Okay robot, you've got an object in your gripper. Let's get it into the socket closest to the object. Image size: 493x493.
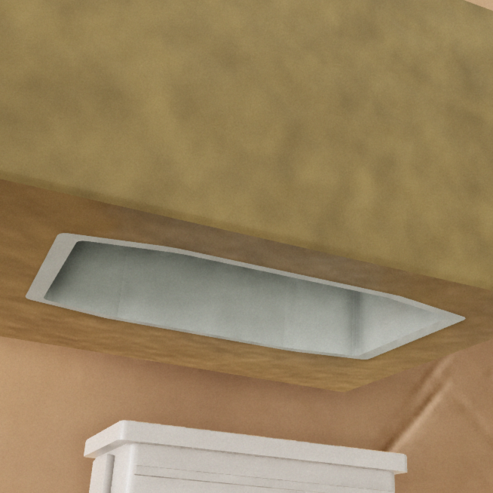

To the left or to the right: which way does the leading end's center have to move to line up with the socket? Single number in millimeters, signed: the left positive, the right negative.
1.7
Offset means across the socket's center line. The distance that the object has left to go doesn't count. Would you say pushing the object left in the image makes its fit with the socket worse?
No
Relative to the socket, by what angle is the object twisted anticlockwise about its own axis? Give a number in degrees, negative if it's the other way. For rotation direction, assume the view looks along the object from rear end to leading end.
-1
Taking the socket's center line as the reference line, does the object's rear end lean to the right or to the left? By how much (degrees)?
Right, 1°
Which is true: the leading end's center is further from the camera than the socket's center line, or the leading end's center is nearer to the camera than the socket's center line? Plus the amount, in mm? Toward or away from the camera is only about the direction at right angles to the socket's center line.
Further, 29.2 mm
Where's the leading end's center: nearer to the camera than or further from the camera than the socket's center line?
Further
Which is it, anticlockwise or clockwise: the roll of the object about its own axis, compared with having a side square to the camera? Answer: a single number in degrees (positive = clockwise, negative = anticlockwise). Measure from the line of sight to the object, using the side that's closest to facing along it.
22
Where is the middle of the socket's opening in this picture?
(241, 308)
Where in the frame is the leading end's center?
(245, 446)
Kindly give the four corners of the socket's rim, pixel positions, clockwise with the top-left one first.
(82, 232), (459, 312), (350, 359), (39, 303)
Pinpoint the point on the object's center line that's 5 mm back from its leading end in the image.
(243, 482)
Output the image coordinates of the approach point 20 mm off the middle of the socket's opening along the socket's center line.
(228, 483)
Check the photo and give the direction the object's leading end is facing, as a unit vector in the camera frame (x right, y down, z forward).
[0.05, -0.90, 0.43]
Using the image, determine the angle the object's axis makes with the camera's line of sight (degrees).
82°
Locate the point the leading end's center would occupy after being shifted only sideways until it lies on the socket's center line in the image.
(234, 406)
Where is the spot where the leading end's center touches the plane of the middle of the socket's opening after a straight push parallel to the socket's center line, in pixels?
(250, 368)
